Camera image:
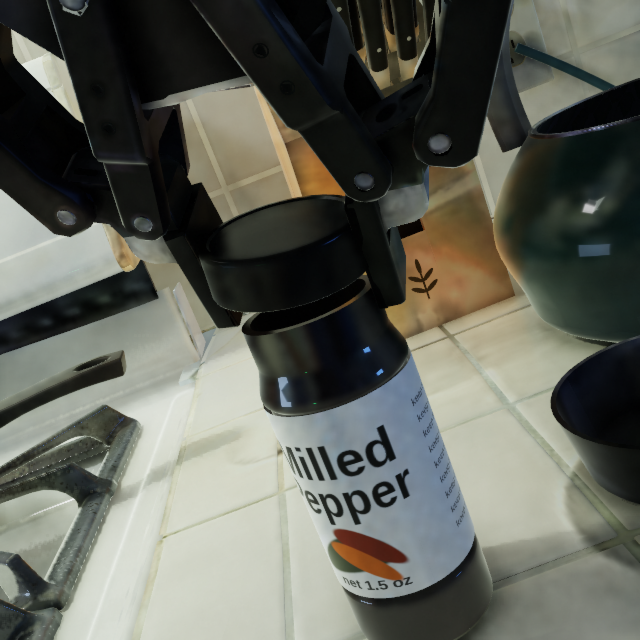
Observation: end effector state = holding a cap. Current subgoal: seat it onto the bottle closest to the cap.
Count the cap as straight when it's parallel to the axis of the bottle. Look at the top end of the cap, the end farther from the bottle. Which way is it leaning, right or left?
Right
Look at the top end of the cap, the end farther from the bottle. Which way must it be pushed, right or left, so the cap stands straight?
Left
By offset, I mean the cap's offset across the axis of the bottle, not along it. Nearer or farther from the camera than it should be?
nearer
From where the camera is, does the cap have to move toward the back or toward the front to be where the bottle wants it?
back
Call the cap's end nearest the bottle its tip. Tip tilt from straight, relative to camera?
11° away from the camera.
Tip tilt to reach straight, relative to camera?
11° toward the camera.
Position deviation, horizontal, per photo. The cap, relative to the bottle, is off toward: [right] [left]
Left
